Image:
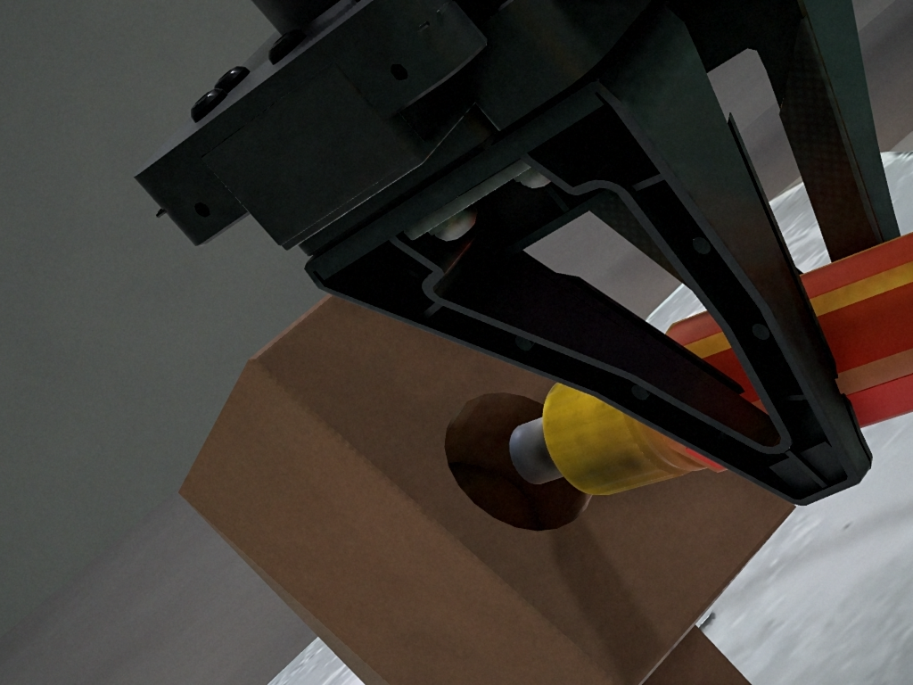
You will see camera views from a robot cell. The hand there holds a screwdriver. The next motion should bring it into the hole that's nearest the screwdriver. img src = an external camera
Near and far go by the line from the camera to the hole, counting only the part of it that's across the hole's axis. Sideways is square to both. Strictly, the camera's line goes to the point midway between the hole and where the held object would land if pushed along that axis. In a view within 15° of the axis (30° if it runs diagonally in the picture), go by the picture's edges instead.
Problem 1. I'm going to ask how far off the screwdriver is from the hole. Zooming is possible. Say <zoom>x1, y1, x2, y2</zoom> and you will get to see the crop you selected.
<zoom>320, 140, 790, 610</zoom>
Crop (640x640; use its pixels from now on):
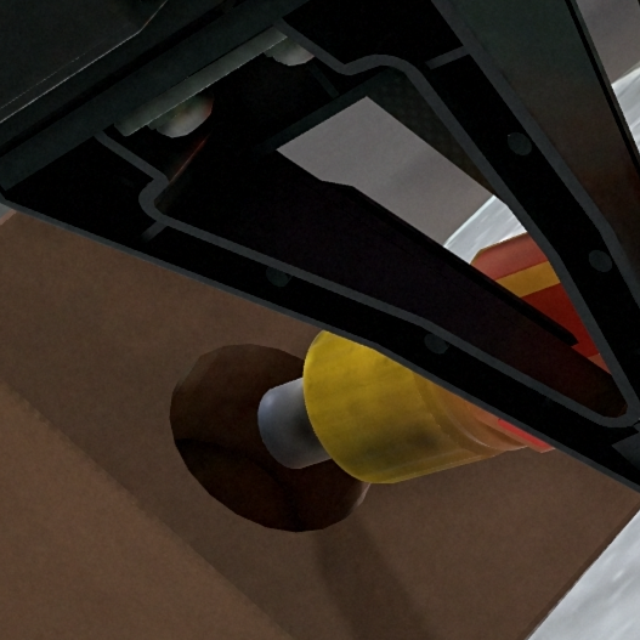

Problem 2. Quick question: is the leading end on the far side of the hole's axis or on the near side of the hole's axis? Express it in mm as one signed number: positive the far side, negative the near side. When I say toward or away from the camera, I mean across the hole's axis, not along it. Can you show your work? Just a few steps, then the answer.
Leading end at [284, 429], hole at [272, 436]
Gap along the axis ≈ 2.8 mm
Pushed straight in, it lands at [275, 441]
Its miss has a component of 2.7 px to the near side
Scale that way ≈ 6.24 px/mm
Offset = 2.7 / 6.24 = 0.4 mm
Answer: -0.4

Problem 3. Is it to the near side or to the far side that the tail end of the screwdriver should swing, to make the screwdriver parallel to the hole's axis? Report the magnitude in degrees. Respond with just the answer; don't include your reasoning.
far side, 1 deg

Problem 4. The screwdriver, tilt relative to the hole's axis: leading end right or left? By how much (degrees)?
left, 25 deg
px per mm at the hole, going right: 8.2
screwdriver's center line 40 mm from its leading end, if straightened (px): [417, 238]
